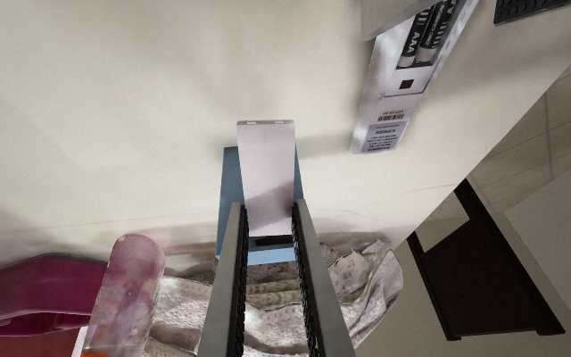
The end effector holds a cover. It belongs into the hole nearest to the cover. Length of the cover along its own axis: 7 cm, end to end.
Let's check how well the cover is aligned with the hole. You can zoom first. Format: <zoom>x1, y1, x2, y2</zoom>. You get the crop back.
<zoom>210, 100, 380, 270</zoom>
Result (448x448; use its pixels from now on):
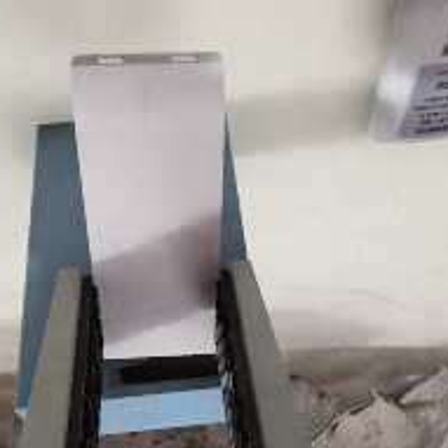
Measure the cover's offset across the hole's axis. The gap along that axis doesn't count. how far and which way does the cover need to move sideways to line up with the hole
2.7 mm right
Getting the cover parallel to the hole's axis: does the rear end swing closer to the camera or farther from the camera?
Closer
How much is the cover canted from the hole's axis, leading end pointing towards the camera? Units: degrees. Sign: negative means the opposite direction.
19
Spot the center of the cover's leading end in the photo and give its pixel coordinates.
(160,352)
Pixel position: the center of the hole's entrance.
(175,367)
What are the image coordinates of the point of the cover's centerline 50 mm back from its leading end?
(152,162)
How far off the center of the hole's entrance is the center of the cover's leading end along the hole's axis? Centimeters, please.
0.90 cm
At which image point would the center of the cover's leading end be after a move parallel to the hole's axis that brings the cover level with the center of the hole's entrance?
(164,367)
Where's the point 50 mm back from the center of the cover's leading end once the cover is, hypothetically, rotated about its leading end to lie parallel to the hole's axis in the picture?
(125,234)
